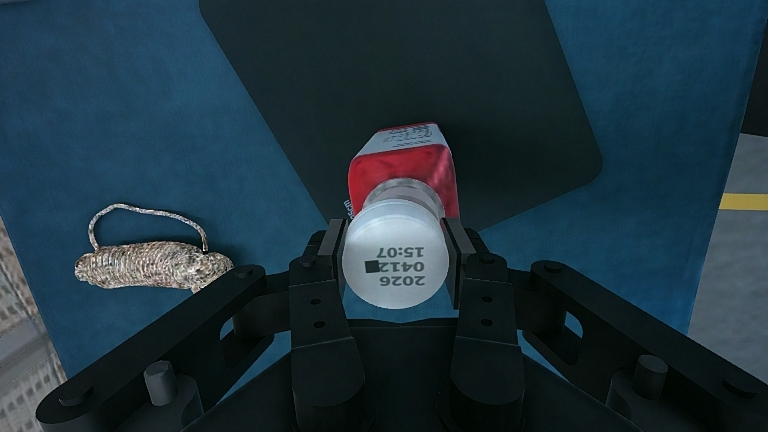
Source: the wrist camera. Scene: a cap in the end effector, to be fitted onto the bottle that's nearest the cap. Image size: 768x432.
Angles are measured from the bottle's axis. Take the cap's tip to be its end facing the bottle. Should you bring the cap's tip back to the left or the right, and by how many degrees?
The right, 6°

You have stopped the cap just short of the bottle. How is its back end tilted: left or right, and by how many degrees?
Right, 6°

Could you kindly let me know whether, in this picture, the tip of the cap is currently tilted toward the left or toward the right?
The tip is tilted toward the left.

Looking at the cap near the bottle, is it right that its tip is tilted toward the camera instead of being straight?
Yes

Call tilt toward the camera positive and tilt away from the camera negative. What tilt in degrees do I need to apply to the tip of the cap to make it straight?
-3°

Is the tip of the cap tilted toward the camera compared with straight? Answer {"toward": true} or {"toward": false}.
{"toward": true}

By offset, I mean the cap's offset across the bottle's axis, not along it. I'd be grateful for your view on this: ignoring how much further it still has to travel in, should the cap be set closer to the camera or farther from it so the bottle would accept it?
closer

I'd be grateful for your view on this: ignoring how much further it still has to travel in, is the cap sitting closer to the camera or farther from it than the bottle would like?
farther

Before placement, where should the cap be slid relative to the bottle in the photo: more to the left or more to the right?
It should be slid more to the right.

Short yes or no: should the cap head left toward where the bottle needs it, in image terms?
No

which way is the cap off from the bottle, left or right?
left
